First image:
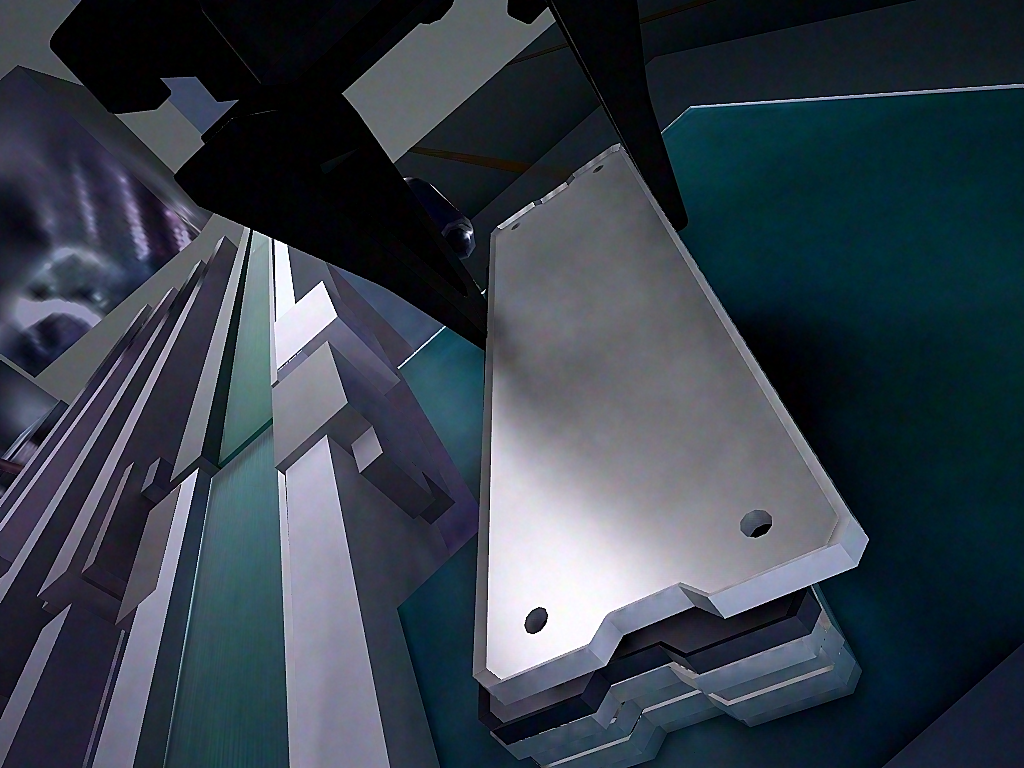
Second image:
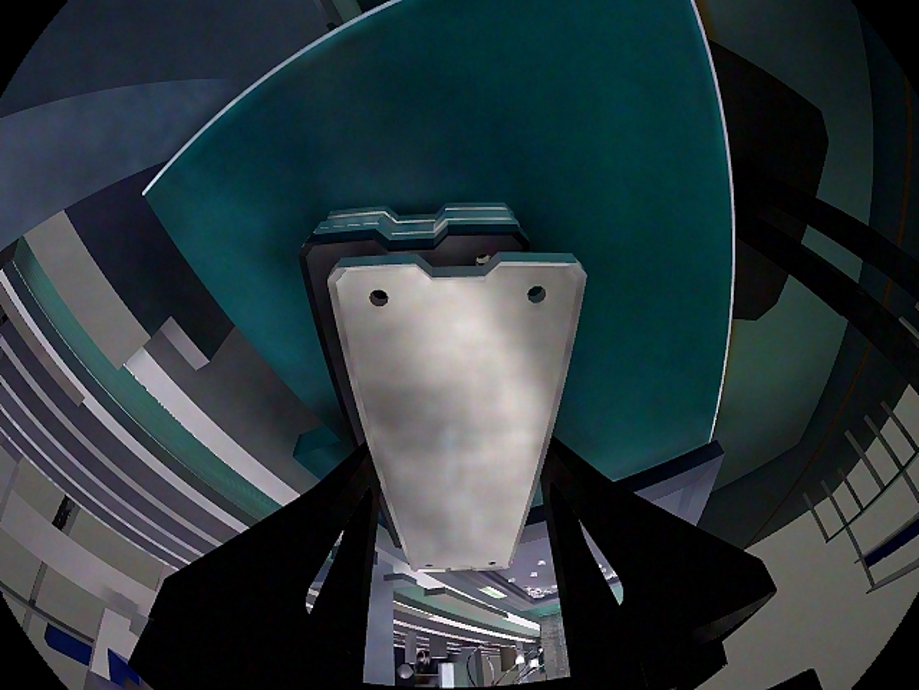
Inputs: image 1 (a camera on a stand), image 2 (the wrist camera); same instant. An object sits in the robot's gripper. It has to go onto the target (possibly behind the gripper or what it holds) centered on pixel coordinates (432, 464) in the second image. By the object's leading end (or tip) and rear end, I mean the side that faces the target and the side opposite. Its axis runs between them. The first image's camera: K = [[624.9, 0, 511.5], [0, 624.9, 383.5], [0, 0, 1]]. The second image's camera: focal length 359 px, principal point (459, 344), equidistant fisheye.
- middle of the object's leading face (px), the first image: (586, 314)
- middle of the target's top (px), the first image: (570, 354)
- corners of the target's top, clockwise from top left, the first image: (486, 268), (611, 185), (823, 613), (478, 743)
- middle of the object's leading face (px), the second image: (459, 487)
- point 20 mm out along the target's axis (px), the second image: (432, 514)
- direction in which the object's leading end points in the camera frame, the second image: [-0.04, -0.59, 0.81]
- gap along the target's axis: 8.6 mm
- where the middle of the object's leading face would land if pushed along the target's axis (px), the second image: (458, 467)
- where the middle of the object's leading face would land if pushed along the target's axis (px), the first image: (605, 340)
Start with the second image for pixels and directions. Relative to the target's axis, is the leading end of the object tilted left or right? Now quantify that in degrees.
1 degree right
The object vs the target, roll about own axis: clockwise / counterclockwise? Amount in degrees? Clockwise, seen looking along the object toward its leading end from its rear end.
0 degrees
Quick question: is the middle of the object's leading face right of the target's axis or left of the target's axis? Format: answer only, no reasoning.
right
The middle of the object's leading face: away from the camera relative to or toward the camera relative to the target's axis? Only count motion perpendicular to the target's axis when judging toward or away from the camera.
away
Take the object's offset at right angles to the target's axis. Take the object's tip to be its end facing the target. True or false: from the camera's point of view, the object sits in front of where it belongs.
False
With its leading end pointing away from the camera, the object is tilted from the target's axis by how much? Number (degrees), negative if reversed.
1
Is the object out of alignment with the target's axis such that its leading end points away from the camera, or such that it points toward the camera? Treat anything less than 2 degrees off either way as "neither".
neither
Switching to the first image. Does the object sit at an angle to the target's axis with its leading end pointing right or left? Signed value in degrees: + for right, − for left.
0
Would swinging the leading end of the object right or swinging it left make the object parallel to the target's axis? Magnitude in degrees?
0 degrees
